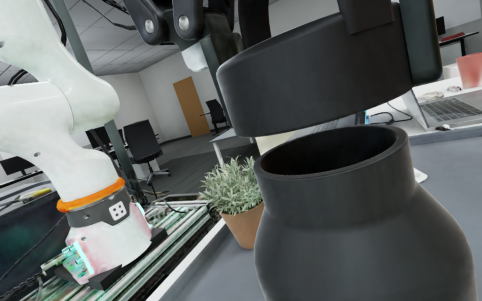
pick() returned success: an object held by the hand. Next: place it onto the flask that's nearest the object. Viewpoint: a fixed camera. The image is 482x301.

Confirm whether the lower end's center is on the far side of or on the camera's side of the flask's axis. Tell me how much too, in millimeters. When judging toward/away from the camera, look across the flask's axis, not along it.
3.4 mm to the far side
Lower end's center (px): [314, 109]
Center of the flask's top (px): [321, 147]
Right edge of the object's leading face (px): [408, 82]
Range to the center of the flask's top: 9.4 cm
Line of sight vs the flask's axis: 73°
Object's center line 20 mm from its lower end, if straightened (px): [300, 53]
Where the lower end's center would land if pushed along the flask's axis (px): [323, 144]
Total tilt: 1°
